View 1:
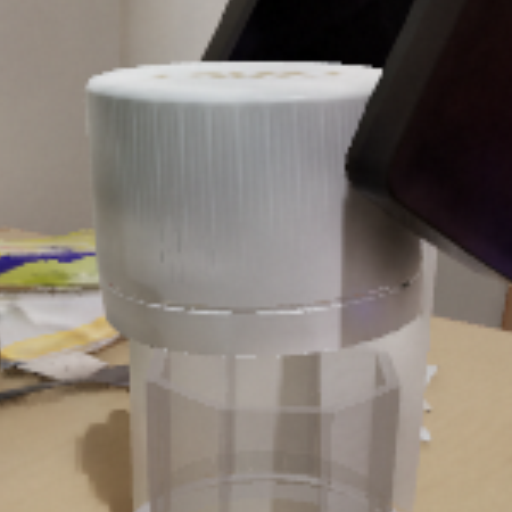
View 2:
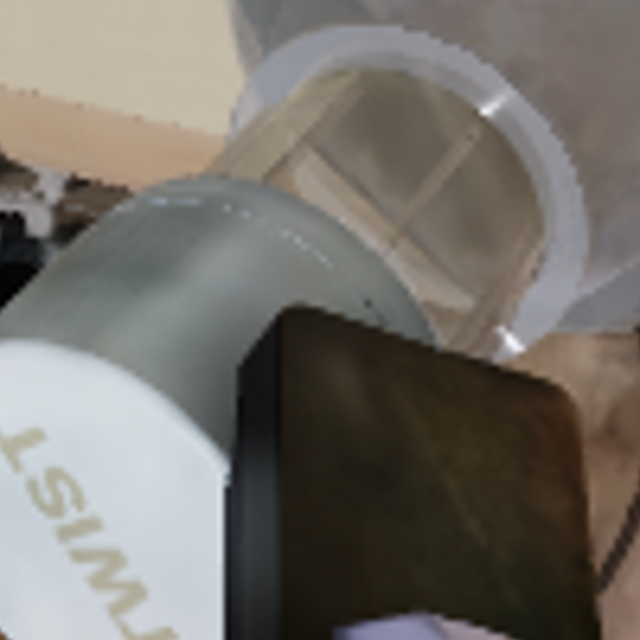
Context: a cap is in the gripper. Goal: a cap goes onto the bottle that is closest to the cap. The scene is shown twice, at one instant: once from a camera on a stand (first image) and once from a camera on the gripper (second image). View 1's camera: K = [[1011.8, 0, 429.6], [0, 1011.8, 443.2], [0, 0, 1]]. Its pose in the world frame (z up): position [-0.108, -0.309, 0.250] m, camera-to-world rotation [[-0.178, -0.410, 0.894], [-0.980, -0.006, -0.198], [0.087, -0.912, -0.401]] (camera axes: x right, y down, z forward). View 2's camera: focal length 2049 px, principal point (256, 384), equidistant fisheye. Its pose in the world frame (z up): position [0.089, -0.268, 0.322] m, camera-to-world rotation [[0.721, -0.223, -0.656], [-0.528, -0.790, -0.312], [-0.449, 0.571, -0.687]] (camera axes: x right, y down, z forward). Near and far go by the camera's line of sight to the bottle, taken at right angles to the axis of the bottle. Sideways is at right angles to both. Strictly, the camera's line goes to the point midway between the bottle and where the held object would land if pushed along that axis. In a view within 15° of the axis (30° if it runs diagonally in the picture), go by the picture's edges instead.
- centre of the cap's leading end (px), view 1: (267, 301)
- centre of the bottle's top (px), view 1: (275, 365)
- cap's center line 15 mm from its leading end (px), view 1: (257, 149)
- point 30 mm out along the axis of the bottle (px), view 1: (284, 55)
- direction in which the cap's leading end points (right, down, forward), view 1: [-0.01, 0.90, 0.43]
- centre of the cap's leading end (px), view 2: (259, 376)
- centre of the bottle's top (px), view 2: (291, 342)
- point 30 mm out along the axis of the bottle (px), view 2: (87, 601)
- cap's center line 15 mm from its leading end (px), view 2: (145, 490)
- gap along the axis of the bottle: 6 mm
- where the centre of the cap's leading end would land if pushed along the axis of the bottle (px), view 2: (298, 327)
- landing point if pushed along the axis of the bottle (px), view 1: (265, 360)
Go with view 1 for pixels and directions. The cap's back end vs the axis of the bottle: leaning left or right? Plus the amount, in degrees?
5° left
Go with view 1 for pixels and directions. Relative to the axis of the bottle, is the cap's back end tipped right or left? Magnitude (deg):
5° left
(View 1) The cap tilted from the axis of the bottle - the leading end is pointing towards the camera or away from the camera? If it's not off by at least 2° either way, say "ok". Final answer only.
ok
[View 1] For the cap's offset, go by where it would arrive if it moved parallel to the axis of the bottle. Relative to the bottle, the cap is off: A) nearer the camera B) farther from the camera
B
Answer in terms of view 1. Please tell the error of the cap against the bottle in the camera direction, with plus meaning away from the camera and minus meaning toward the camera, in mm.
+1 mm
